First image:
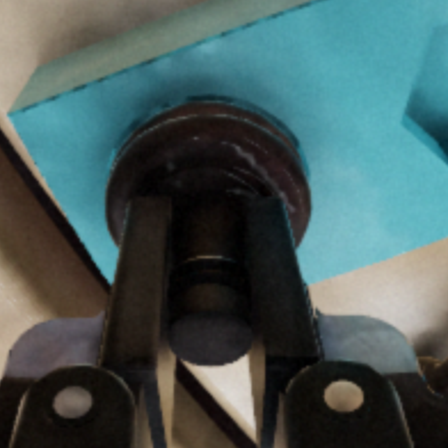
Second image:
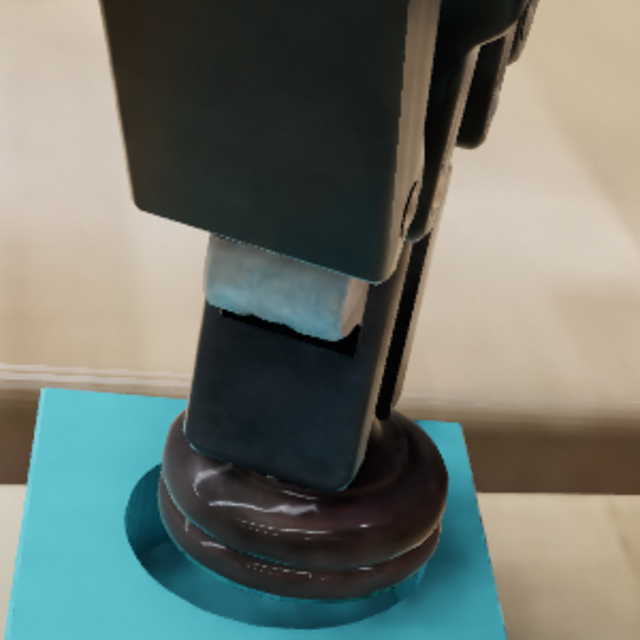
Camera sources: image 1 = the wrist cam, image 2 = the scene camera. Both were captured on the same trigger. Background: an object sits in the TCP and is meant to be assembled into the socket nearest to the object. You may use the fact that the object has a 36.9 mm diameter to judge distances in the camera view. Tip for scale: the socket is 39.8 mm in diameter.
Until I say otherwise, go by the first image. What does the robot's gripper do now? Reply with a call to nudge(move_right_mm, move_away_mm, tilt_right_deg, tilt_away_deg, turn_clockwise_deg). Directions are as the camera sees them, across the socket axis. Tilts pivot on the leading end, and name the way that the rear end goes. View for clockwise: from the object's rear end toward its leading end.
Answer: nudge(0.0, 2.5, 0, 0, 0)

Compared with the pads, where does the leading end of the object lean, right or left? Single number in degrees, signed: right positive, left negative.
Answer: 0
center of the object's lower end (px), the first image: x=207, y=186
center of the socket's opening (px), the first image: x=207, y=189
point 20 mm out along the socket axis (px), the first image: x=209, y=257
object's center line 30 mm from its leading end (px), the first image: x=209, y=299
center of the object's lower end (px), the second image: x=298, y=518
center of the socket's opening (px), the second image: x=277, y=528
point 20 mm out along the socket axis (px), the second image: x=299, y=400
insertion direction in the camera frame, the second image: [-0.18, 0.88, 0.43]
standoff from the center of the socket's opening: 2.4 mm
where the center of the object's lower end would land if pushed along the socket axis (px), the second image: x=295, y=533
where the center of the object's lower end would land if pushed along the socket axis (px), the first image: x=207, y=179
